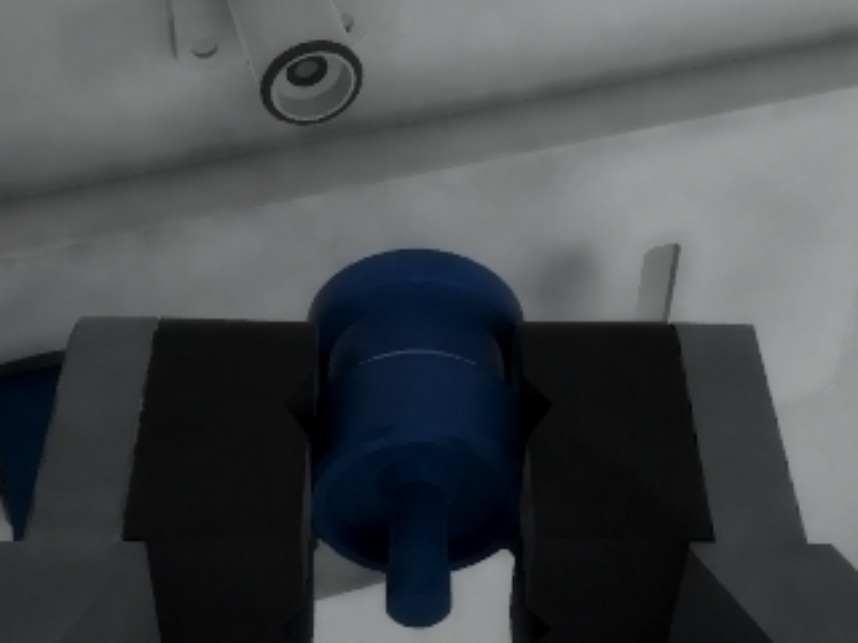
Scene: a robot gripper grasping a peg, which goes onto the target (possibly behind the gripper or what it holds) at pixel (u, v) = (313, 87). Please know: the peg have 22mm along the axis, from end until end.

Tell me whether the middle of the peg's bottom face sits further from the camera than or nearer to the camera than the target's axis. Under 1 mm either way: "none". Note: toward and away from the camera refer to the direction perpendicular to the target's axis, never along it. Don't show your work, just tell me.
none

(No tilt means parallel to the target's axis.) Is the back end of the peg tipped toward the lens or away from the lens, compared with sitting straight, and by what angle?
Toward the lens, 9°

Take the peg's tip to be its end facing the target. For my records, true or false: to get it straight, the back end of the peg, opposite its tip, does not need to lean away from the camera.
False

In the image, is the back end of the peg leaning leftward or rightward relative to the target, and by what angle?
Leftward, 15°

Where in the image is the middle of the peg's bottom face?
(415, 325)

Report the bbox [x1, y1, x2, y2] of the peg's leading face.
[305, 243, 524, 402]

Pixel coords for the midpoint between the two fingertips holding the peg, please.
(414, 367)

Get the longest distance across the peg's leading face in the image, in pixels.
219

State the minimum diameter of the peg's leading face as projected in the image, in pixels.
159

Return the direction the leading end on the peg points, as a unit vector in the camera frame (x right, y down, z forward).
[-0.02, -0.57, 0.82]

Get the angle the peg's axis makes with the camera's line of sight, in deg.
44

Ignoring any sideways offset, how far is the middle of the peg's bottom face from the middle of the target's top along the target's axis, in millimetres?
26.3 mm

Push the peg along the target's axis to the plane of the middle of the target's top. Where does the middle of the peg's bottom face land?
(318, 87)

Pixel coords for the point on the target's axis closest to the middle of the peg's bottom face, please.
(409, 326)

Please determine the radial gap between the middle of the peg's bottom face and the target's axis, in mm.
0.4
